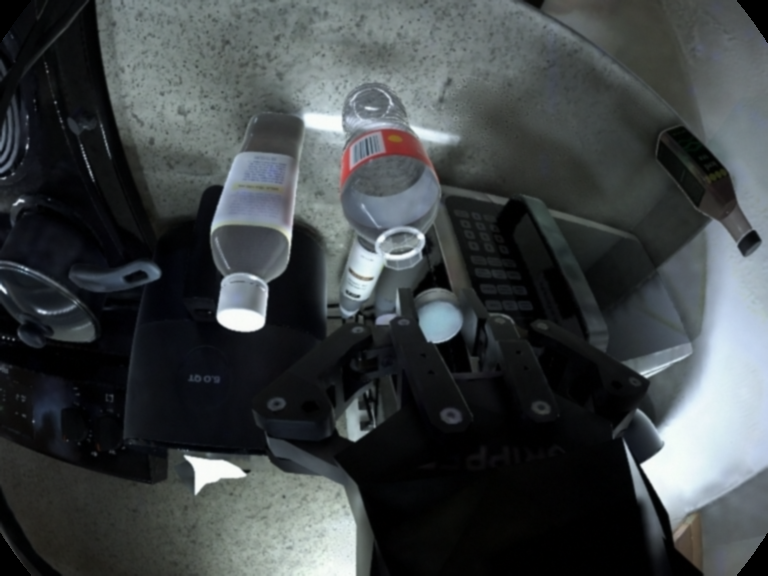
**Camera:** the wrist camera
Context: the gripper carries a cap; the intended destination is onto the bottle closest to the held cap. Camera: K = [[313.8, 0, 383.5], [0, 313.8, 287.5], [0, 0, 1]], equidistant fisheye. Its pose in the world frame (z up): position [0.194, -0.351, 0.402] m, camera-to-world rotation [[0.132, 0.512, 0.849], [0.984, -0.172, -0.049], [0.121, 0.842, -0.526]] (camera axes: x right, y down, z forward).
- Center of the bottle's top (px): (402, 258)
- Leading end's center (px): (434, 311)
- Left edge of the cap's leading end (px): (409, 316)
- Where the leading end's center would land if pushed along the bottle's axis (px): (424, 268)
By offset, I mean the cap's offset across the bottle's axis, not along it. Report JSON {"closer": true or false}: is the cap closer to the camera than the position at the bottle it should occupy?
{"closer": false}
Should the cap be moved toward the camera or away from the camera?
toward the camera
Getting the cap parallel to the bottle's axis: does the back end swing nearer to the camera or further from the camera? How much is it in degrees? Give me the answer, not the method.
32° further
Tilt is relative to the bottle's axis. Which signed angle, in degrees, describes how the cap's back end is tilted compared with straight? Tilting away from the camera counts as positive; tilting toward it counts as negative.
-32°
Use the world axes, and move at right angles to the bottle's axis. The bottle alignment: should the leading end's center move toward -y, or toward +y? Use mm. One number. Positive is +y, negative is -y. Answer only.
-11.9
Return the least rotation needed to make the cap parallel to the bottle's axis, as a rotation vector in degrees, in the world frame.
[0, 32, 0]
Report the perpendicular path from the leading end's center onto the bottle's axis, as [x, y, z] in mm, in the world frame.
[-13.6, -11.9, 0.0]
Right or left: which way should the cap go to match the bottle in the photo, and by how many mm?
Left, 10.9 mm
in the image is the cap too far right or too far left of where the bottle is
too far right
